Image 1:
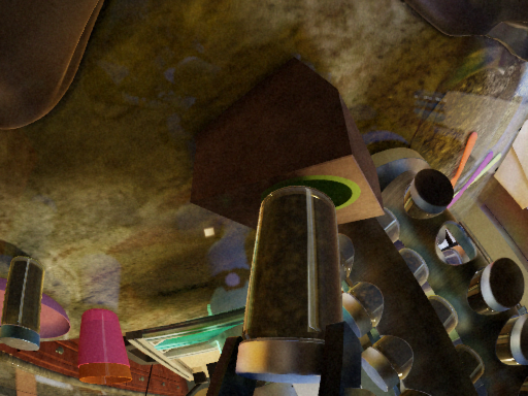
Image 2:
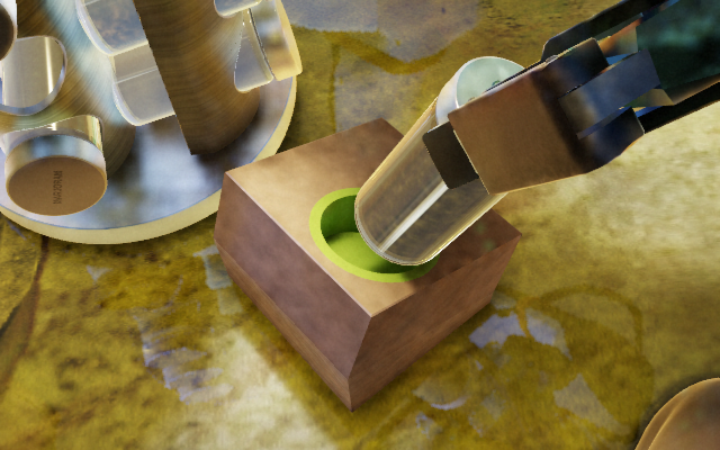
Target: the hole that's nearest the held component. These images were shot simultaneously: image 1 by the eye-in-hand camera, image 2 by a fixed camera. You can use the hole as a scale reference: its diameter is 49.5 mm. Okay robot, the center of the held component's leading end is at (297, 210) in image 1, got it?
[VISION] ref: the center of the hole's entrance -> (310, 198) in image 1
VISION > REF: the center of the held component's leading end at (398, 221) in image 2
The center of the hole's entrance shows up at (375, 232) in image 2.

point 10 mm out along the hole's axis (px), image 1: (312, 214)
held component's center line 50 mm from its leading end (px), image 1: (295, 291)
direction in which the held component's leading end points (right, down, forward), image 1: [0.10, -0.72, 0.68]
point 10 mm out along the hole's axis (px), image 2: (381, 215)
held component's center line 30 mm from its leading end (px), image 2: (429, 189)
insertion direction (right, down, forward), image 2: [-0.24, 0.72, 0.65]
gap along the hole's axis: 7.4 mm
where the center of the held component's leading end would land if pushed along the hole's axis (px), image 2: (393, 233)
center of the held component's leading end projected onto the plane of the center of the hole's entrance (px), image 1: (297, 198)

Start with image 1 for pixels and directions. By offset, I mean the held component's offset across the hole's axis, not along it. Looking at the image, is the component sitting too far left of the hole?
Yes

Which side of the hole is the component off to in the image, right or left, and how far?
Left, 8.1 mm

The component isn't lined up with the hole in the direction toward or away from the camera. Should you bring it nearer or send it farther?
Farther

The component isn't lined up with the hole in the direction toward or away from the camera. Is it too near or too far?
Too near

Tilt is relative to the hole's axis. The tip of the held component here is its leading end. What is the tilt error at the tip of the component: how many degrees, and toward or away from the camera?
21° away from the camera

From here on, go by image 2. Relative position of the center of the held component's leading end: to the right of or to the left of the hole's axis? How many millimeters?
right, 7.6 mm
